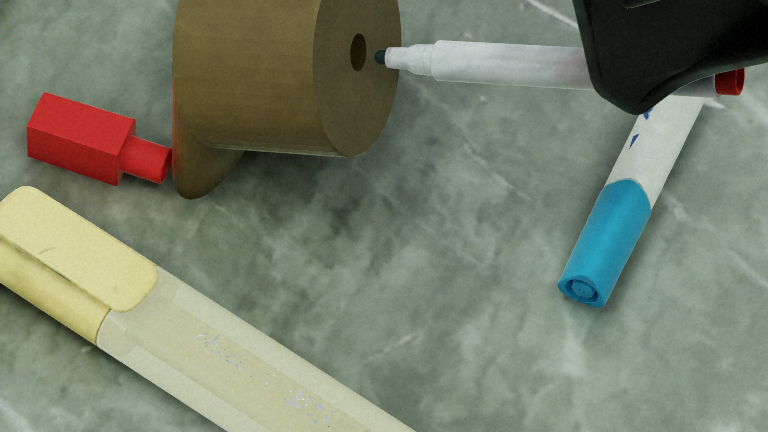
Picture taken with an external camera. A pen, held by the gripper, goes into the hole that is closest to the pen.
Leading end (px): (374, 56)
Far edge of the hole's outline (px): (366, 52)
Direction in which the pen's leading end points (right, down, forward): [-0.92, -0.07, 0.39]
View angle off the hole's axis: 65°
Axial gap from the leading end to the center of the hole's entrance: 5.9 mm
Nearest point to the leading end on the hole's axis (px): (381, 53)
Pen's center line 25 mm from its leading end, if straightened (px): (474, 62)
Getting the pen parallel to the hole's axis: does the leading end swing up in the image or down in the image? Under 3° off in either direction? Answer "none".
none
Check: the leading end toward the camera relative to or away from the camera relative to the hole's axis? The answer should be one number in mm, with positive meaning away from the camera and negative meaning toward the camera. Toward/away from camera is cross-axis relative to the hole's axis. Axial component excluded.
-3.7
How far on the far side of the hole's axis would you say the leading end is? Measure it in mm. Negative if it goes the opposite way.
-3.7
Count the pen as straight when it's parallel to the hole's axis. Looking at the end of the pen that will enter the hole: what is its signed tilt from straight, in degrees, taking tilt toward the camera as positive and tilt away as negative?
2°
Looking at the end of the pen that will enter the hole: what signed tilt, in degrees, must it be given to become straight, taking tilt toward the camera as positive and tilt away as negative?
-2°
